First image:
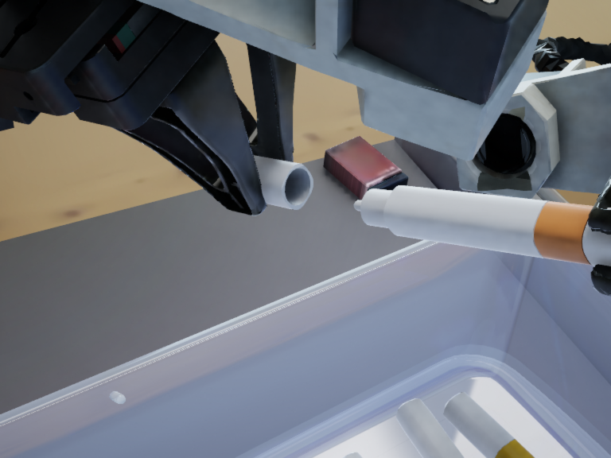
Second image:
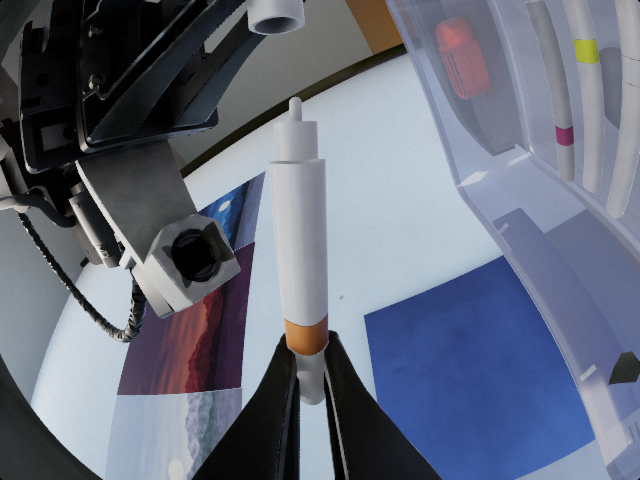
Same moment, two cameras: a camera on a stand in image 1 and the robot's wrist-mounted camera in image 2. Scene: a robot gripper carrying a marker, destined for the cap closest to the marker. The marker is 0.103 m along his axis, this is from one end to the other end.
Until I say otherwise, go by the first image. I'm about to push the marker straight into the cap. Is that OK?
Not yet. Tilt the marker's tail end 3° toward the bottom of the picture, pivoting on its leading end. Shift the marker 2 mm toward the top of the picture and 3 mm toward the viewer. Then push it straight in.
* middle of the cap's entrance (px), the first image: (297, 186)
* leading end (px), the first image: (355, 204)
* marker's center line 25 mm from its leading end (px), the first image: (427, 214)
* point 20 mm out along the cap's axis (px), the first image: (350, 197)
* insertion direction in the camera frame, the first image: [-0.74, -0.18, 0.65]
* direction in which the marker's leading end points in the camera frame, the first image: [-0.73, -0.12, 0.67]
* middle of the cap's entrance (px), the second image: (276, 25)
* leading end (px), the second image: (295, 96)
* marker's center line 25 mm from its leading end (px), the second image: (299, 197)
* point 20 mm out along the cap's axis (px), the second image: (284, 99)
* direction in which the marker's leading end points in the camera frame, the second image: [-0.03, -0.92, -0.38]
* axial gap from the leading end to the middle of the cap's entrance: 20 mm
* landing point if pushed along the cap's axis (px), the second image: (287, 21)
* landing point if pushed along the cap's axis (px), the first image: (302, 193)
